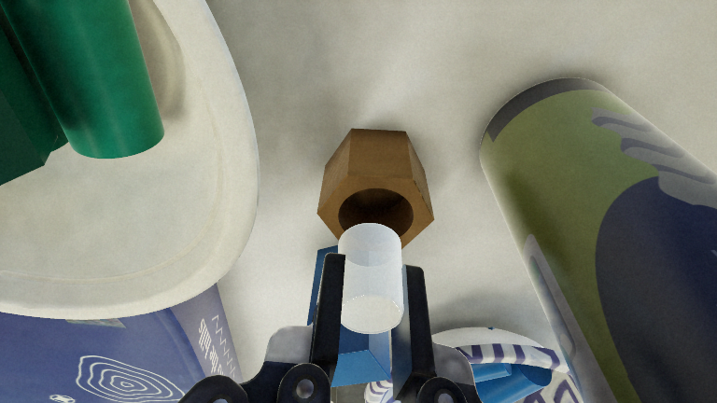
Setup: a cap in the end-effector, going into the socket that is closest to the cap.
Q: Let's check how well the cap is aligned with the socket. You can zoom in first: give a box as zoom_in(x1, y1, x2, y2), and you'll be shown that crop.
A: zoom_in(270, 150, 470, 350)
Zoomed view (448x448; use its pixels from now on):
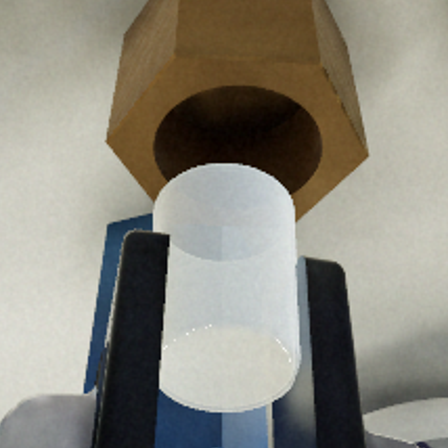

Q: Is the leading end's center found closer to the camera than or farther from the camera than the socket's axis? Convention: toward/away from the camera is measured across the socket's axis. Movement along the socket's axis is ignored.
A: farther

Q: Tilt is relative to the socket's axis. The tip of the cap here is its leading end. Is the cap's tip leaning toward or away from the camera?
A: It's leaning away from the camera.

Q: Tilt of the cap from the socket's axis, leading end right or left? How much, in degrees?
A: left, 1°
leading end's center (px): [223, 215]
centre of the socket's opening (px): [237, 151]
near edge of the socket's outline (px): [237, 85]
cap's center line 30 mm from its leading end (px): [224, 363]
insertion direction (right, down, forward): [0.03, -0.65, 0.76]
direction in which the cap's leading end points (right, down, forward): [0.02, -0.60, 0.80]
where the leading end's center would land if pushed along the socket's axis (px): [223, 210]
